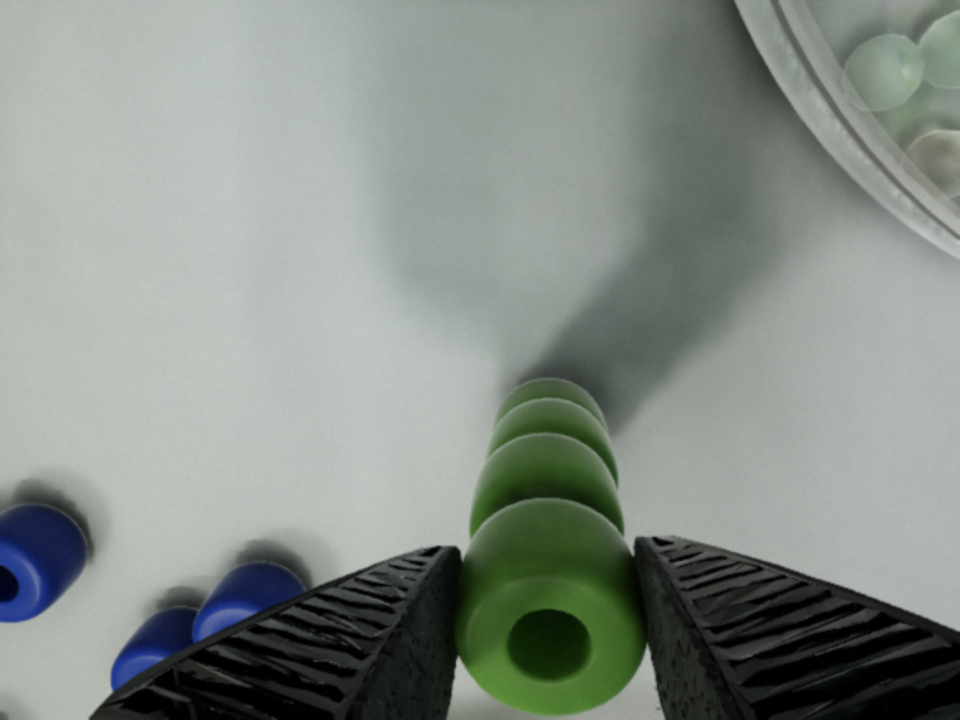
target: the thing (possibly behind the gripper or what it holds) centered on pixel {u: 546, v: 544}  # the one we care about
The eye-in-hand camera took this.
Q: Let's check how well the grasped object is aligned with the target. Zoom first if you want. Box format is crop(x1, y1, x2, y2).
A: crop(400, 390, 650, 640)
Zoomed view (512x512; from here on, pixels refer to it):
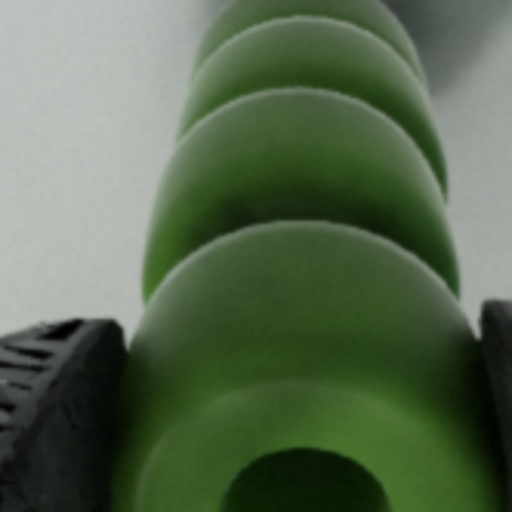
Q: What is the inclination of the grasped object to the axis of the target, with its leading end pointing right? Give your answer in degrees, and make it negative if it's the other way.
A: 1.0
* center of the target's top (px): (301, 316)
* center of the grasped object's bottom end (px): (303, 357)
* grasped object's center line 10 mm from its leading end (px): (304, 437)
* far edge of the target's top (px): (307, 445)
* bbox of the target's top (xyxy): [147, 178, 457, 445]
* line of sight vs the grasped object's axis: 34.3°
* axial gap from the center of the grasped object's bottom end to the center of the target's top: 6.3 mm
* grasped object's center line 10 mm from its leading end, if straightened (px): (307, 437)
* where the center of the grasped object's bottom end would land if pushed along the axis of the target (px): (301, 314)
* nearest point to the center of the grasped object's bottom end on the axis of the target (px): (303, 360)
